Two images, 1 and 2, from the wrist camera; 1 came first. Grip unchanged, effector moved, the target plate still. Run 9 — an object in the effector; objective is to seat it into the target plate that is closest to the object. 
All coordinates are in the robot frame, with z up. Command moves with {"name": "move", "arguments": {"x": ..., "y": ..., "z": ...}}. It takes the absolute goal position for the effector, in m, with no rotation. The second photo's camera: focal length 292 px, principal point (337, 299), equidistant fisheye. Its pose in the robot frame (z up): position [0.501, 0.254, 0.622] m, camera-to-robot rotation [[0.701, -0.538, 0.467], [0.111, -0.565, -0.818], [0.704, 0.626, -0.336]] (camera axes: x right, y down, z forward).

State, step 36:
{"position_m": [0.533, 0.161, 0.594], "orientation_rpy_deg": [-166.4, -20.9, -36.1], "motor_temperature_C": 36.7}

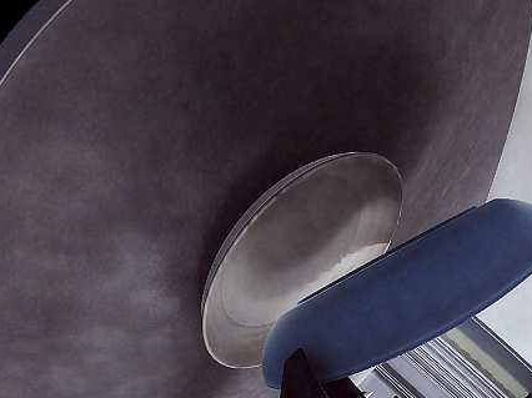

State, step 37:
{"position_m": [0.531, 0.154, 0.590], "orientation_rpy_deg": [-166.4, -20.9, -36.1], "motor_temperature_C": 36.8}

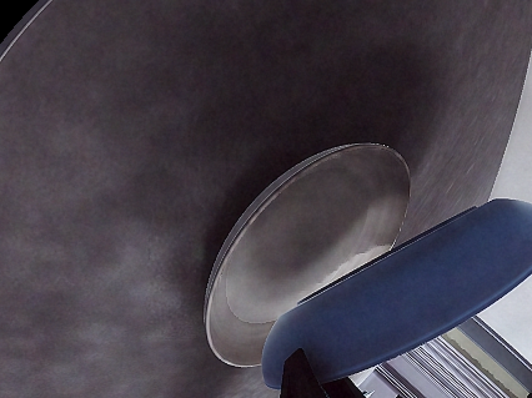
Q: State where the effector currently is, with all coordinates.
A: [0.531, 0.154, 0.590]

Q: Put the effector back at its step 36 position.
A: {"name": "move", "arguments": {"x": 0.533, "y": 0.161, "z": 0.594}}
